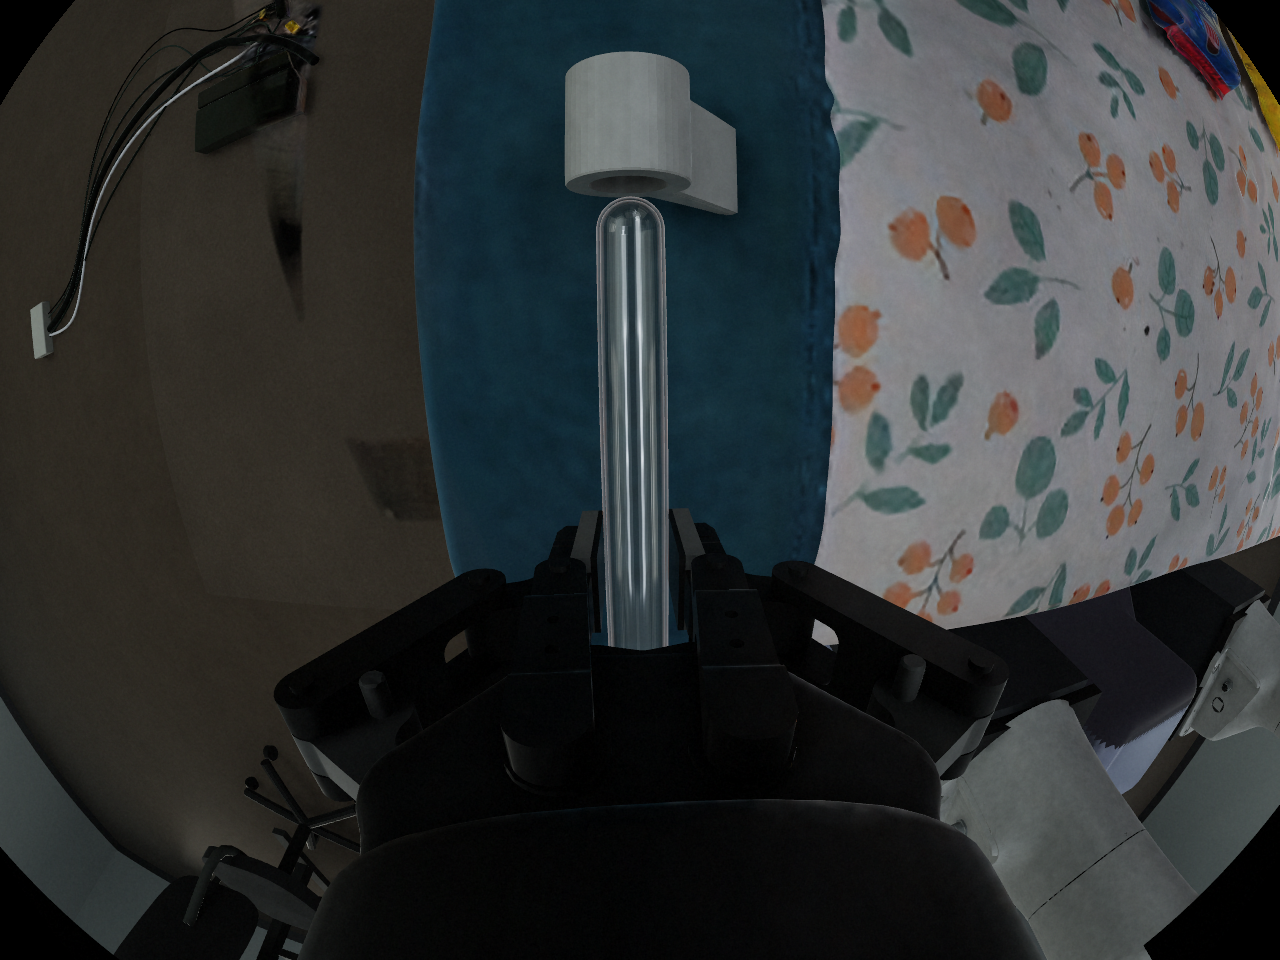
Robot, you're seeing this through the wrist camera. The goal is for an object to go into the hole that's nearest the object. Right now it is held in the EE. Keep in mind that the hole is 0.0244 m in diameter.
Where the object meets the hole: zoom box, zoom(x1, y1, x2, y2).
zoom(420, 130, 820, 530)
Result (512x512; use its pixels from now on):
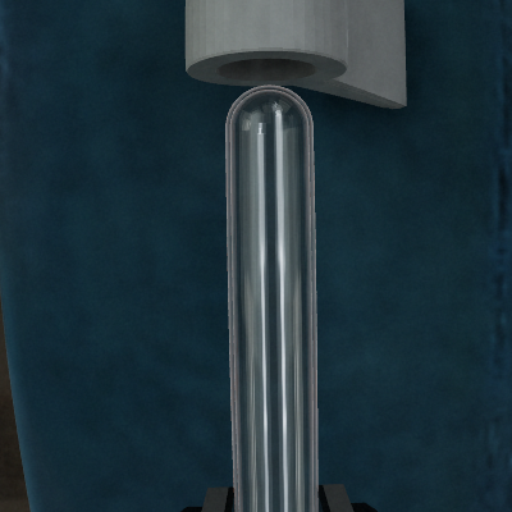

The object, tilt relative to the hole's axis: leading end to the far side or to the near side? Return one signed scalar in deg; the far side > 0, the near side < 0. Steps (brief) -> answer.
If it were straight, the object would be seen about 78° from end-on
It's seen about 71° from end-on
Its tail end leans 78 - 71 = 7° to the near side, so its leading end points to the far side
=> 7

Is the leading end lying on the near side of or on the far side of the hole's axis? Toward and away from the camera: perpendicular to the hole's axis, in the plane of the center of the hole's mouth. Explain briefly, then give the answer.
Leading end at (268, 87), hole at (266, 70)
Gap along the axis ≈ 6.1 mm
Pushed straight in, it lands at (268, 62)
Its miss has a component of 7.8 px to the near side
Scale that way ≈ 0.97 px/mm
Offset = 7.8 / 0.97 = 8.0 mm
=> Near side
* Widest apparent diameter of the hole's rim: 102 px
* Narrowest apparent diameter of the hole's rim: 23 px
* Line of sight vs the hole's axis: 77°
